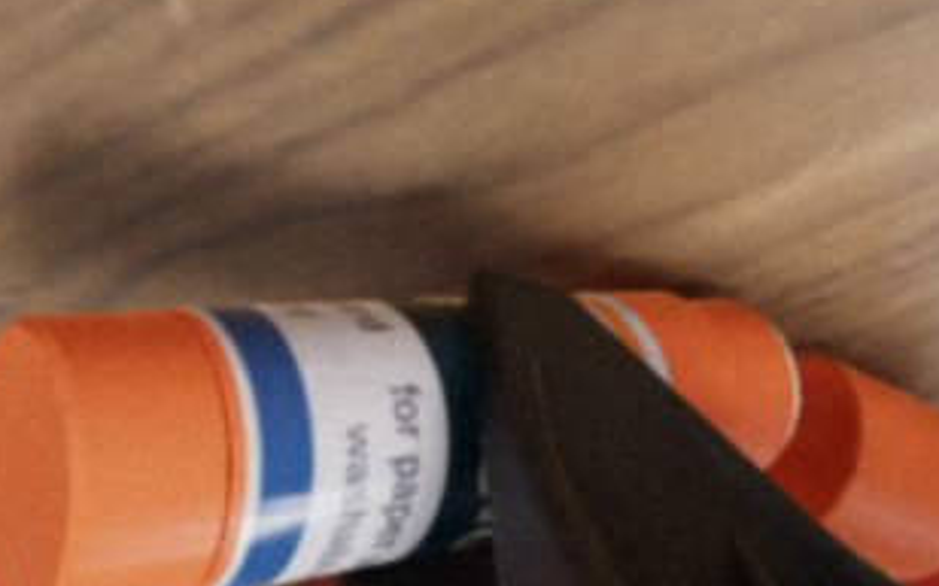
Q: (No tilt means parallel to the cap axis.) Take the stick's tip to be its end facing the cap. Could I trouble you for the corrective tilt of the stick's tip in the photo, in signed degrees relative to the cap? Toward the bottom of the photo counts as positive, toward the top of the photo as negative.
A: +19°

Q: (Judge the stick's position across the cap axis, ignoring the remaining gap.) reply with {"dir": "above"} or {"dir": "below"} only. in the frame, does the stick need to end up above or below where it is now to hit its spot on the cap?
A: {"dir": "below"}

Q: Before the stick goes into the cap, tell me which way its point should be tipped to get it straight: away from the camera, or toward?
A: Toward
